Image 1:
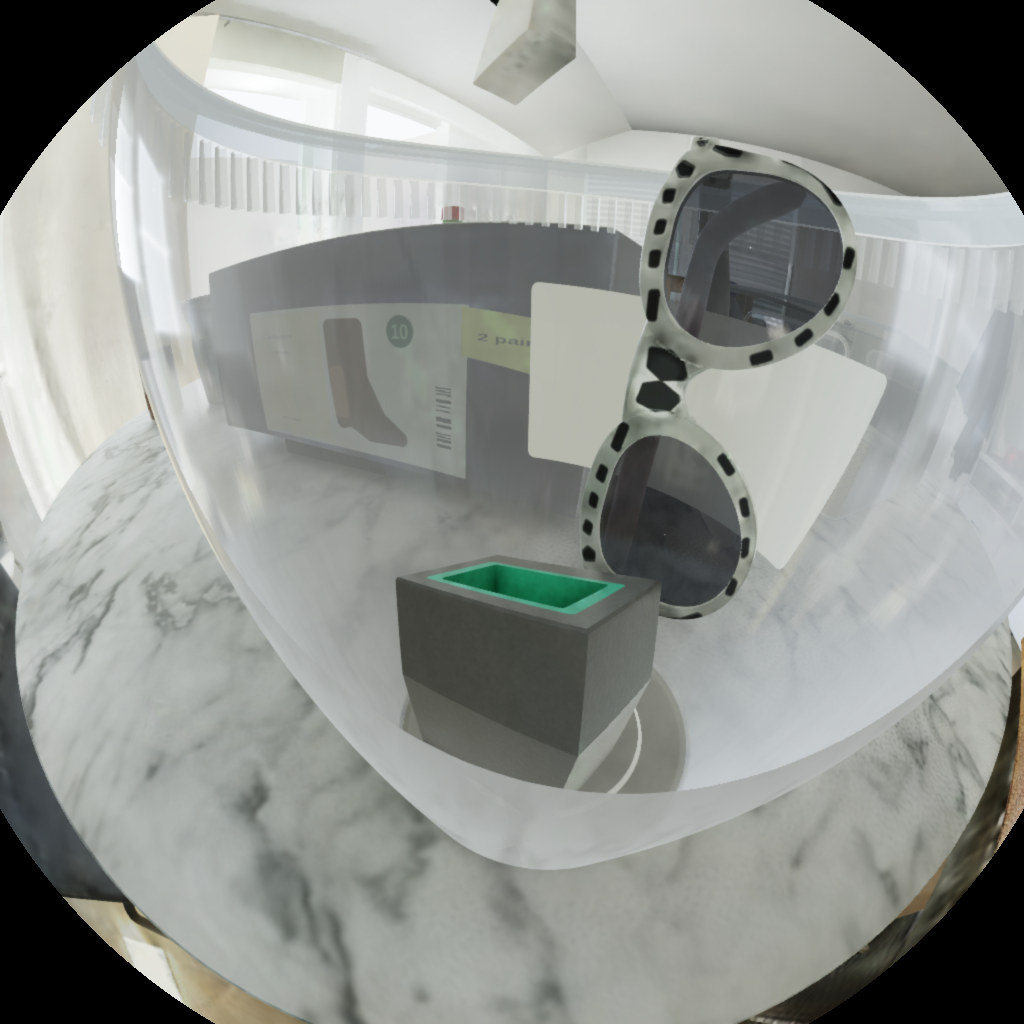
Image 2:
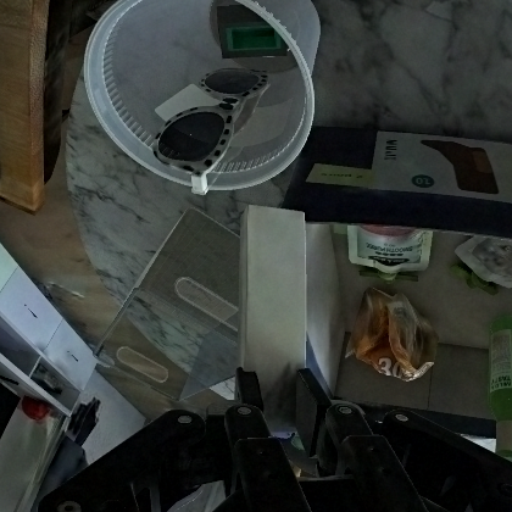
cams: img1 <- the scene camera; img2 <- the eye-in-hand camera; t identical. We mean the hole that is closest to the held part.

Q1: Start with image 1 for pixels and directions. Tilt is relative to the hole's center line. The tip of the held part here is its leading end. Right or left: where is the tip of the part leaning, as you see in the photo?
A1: left
